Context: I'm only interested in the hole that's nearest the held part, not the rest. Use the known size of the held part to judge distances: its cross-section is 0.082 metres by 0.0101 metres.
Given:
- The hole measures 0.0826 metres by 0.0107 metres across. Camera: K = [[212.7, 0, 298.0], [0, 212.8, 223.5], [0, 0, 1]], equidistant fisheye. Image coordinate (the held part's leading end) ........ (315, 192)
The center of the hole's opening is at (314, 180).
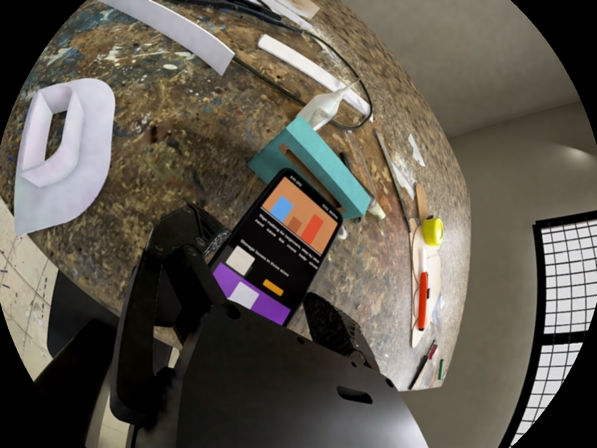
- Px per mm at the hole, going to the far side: 0.6

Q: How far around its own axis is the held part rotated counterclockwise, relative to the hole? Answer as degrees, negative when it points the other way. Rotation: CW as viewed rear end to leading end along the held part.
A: 8

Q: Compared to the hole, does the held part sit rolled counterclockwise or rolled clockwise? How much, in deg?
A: 8 degrees counterclockwise
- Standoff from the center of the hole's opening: 10.4 mm

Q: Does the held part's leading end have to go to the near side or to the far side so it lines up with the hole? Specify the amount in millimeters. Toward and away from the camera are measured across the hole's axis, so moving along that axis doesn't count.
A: 1.6 mm to the near side
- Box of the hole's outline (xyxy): [284, 149, 340, 208]
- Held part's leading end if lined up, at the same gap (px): (309, 187)
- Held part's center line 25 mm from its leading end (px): (304, 211)

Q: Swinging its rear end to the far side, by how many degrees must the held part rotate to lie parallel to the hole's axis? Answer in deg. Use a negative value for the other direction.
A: 0

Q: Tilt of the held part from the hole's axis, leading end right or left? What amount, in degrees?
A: 0 degrees

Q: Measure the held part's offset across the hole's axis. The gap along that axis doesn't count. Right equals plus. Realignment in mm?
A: -8.0 mm
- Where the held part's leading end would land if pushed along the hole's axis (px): (320, 185)
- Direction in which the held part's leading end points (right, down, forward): [0.48, -0.76, 0.44]
